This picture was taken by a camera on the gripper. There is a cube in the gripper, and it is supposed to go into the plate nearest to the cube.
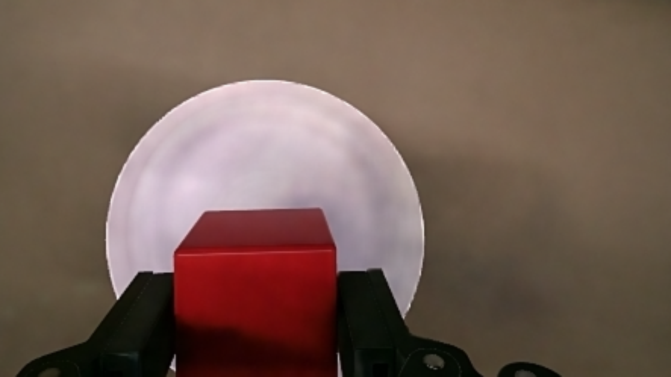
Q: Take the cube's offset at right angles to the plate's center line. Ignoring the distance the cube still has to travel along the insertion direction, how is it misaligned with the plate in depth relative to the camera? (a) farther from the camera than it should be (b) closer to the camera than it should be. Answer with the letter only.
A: b
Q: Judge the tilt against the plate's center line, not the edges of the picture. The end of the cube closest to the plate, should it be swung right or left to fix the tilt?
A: It should be swung right.
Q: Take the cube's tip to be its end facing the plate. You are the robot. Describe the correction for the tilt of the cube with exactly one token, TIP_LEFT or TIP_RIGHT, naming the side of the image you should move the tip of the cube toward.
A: TIP_RIGHT
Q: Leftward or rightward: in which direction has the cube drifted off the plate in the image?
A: Rightward
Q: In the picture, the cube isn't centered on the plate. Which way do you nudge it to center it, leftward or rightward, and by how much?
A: Leftward, 4.4 mm
